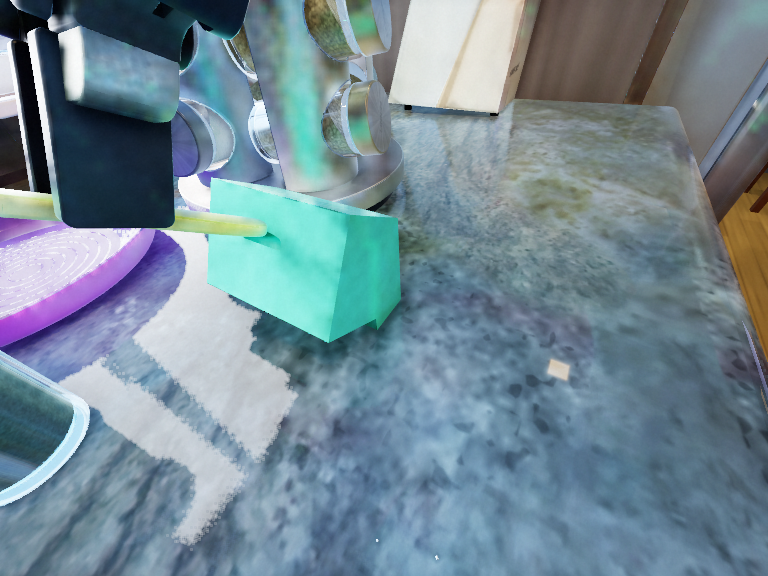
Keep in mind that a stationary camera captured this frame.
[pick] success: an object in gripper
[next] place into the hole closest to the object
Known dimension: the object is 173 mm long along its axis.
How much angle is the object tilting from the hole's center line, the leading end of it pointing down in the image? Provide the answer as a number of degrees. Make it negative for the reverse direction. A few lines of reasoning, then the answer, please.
Leading end at [261, 226]
50 mm back along its center line: [101, 211]
If it were straight, that would be at [105, 224]
The difference has a component of 13.1 px up in the image
At about 3.95 px/mm, that's 13.1 / 3.95 = 3.3 mm
Its tail end leans asin(3.3 / 50) = 4° that way, so its leading end points down in the image
=> 4
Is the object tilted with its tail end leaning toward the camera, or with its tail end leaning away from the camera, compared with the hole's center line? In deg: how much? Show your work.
If it were straight, the object would be seen about 50° from end-on
It's seen about 51° from end-on
Its tail end leans 51 - 50 = 1° away from the camera, so its leading end points toward the camera
=> away, 1 degree
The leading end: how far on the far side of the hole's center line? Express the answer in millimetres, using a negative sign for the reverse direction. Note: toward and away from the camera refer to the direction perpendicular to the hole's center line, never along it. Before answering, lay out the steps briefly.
Leading end at [261, 226], hole at [261, 236]
Gap along the axis ≈ 2.9 mm
Pushed straight in, it lands at [266, 226]
Its miss has a component of 6.7 px toward the camera
Scale that way ≈ 1.68 px/mm
Offset = 6.7 / 1.68 = 4.0 mm
=> -4.0
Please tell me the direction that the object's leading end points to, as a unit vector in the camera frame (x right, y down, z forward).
[0.50, -0.10, 0.86]
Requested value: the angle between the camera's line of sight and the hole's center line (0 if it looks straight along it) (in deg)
50 degrees
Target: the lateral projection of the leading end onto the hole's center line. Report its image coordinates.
[255, 237]
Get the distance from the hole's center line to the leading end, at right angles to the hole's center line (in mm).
5.9 mm
